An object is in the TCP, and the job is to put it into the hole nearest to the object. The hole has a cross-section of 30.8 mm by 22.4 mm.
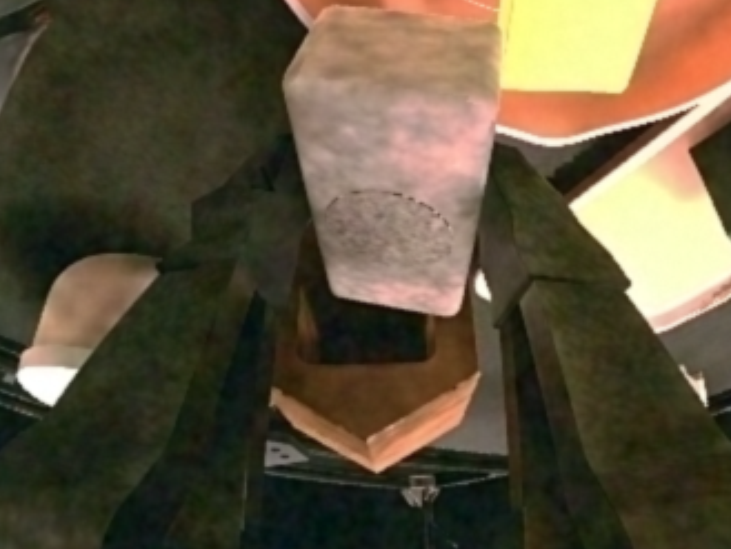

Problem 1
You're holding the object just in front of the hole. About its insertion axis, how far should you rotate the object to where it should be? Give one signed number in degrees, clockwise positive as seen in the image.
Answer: -13.4°
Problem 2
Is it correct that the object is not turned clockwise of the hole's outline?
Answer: No
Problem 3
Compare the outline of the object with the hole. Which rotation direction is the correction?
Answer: Counterclockwise
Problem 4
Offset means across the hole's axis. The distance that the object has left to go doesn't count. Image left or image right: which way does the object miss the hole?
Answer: Image right
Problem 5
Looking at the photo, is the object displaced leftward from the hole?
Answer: No
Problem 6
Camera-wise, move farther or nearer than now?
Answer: Nearer
